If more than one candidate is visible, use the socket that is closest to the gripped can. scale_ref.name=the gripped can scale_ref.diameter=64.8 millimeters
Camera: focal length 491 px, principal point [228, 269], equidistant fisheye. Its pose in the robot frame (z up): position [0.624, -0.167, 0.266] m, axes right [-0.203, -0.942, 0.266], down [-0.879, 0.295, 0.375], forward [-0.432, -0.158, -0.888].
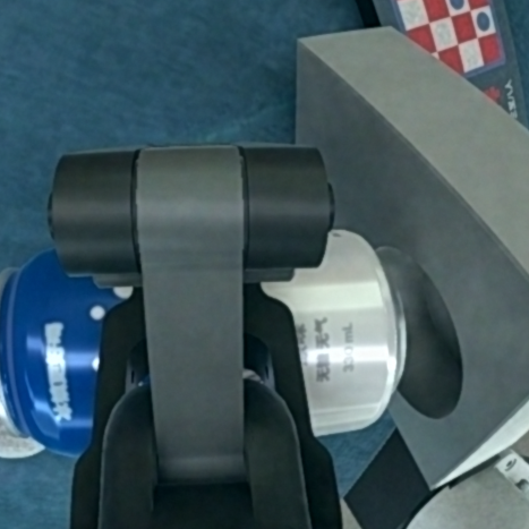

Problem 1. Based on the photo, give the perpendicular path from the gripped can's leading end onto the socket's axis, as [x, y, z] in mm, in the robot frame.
[-14.6, 0.0, -6.6]

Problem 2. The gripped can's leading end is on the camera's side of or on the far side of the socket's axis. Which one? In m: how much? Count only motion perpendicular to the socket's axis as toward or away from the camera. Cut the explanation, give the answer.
0.014 m to the camera's side

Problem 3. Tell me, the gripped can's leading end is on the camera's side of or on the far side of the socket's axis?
camera's side

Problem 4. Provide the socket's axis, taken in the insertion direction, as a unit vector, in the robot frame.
[0.00, -1.00, 0.00]

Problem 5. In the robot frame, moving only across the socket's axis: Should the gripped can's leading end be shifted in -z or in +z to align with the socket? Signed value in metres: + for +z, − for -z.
-0.007

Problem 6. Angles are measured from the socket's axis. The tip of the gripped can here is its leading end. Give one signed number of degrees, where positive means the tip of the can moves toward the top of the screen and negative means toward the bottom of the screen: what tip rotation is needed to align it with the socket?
13.6

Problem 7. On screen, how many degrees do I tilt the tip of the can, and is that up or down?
13.6°, up

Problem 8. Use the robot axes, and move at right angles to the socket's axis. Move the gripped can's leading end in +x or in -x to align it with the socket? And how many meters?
0.015 m -x
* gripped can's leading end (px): [372, 327]
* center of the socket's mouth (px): [406, 334]
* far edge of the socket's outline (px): [374, 346]
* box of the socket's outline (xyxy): [362, 246, 462, 418]
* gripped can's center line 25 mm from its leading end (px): [300, 334]
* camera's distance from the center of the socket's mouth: 18.6 cm
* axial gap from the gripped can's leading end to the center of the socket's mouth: 0.018 m
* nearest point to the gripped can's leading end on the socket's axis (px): [364, 351]
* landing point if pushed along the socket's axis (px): [416, 309]
